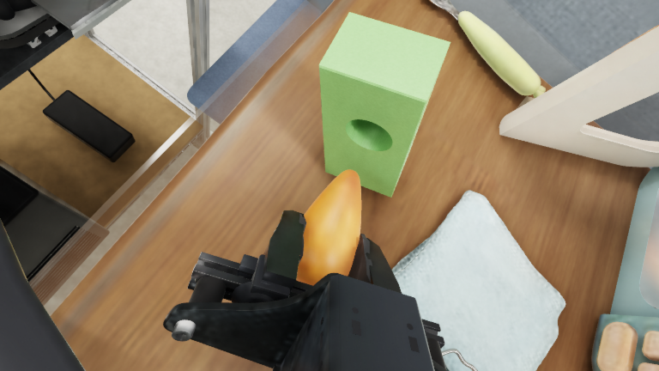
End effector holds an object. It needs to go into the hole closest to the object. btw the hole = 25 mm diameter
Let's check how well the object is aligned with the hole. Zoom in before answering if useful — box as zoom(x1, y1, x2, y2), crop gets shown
zoom(210, 60, 460, 310)
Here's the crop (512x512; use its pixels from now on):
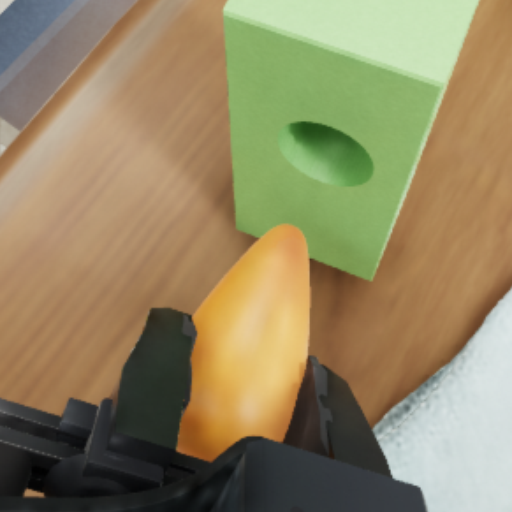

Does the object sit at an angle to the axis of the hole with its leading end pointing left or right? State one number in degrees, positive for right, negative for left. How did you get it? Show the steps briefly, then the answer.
Leading end at [292, 225]
50 mm back along its center line: [216, 425]
If it were straight, that would be at [204, 417]
The difference has a component of 14.4 px right
At about 4.53 px/mm, that's 14.4 / 4.53 = 3.2 mm
Its back end leans asin(3.2 / 50) = 4° that way, so its leading end points left
=> -4

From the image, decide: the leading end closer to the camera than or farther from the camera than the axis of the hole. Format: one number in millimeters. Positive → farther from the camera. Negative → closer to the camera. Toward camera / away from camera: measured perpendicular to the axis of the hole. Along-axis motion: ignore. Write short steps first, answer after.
Leading end at [292, 225], hole at [324, 155]
Gap along the axis ≈ 18.7 mm
Pushed straight in, it lands at [321, 163]
Its miss has a component of 8.8 px farther from the camera
Scale that way ≈ 2.12 px/mm
Offset = 8.8 / 2.12 = 4.2 mm
=> +4.2

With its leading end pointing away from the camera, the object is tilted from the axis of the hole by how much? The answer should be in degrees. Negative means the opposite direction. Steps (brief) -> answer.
If it were straight, the object would be seen about 65° from end-on
It's seen about 76° from end-on
Its back end leans 76 - 65 = 11° farther from the camera, so its leading end points closer to the camera
=> -11

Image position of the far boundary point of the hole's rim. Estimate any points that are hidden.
[314, 178]

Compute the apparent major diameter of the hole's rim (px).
103 px

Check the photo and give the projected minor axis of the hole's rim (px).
54 px

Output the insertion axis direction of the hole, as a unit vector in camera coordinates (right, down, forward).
[0.40, -0.84, 0.37]

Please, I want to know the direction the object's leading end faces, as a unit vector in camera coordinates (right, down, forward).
[0.36, -0.92, 0.18]
